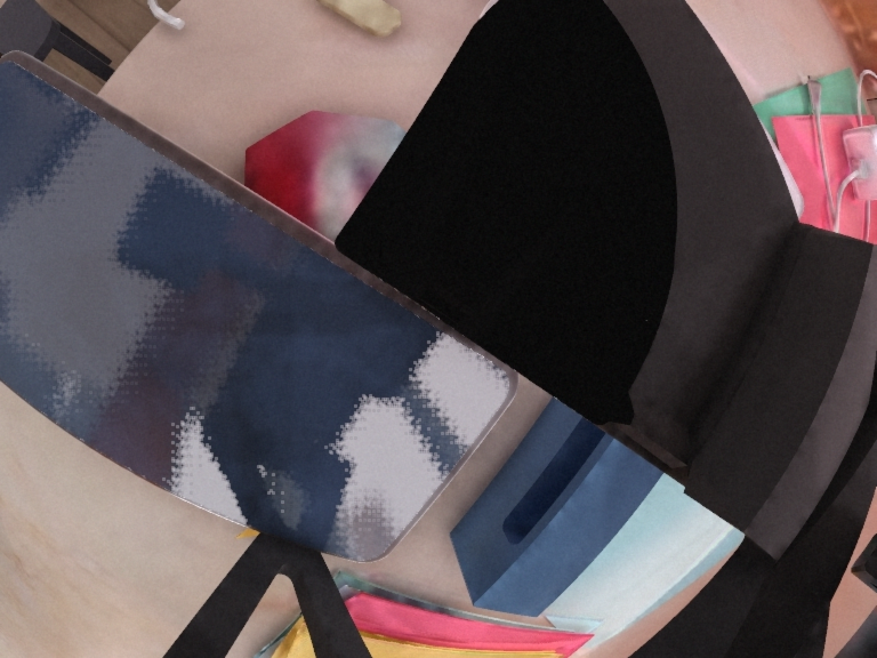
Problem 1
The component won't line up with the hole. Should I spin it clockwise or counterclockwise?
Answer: Spin it 2° counterclockwise.

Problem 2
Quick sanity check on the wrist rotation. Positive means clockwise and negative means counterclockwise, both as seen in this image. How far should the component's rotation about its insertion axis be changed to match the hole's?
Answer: -2°

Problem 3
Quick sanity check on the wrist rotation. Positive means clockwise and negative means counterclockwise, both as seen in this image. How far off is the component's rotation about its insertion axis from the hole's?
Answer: 2°

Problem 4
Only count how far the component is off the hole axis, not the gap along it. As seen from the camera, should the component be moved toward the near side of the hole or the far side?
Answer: near

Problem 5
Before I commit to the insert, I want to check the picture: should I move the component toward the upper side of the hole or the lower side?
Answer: Move it toward the upper side in the picture.

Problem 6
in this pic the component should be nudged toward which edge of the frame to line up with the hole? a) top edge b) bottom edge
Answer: a

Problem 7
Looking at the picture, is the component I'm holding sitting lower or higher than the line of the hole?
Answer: lower

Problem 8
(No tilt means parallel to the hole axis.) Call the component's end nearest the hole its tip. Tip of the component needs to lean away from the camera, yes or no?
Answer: No

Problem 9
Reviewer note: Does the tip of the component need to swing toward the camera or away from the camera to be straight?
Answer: The tip needs to swing 9° toward the camera.

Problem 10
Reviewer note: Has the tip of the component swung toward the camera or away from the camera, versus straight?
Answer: The tip has swung 9° away from the camera.

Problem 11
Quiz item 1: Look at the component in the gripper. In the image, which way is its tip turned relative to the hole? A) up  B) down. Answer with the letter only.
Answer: A

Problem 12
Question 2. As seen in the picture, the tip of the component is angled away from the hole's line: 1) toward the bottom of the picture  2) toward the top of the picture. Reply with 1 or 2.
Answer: 2

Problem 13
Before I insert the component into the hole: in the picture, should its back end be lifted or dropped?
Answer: Lifted
